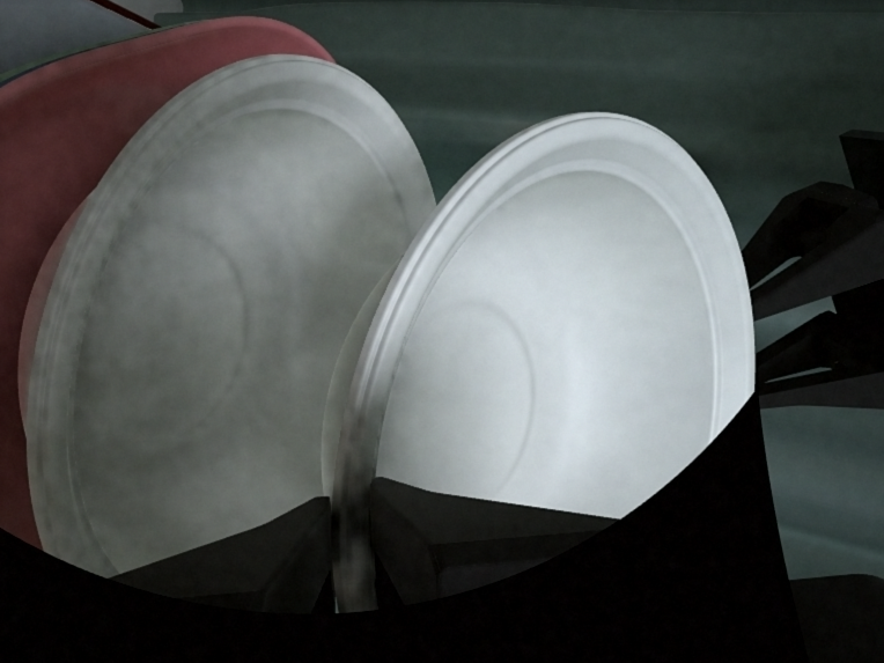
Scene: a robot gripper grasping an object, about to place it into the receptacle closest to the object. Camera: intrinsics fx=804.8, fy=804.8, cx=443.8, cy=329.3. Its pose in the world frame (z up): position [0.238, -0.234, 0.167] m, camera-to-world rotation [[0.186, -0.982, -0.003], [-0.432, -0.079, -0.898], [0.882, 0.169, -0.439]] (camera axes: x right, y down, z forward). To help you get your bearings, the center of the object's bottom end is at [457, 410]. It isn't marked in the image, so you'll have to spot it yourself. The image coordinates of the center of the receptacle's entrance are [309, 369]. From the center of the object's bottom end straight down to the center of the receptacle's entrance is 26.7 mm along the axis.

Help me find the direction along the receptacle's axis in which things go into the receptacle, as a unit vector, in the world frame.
[0.00, 0.00, -1.00]

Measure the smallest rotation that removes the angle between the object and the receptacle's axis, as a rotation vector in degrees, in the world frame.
[19, -1, 0]

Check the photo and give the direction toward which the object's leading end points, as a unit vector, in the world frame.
[-0.02, -0.32, -0.95]

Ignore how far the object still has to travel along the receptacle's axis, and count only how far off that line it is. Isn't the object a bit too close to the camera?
No

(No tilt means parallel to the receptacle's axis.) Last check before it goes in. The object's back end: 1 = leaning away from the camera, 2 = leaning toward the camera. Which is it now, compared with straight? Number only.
2

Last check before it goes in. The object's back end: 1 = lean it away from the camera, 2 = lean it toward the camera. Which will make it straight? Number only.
1
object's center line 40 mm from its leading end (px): [592, 445]
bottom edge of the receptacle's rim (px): [239, 648]
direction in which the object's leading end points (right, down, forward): [-0.70, -0.12, 0.70]
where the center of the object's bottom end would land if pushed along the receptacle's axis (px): [367, 388]
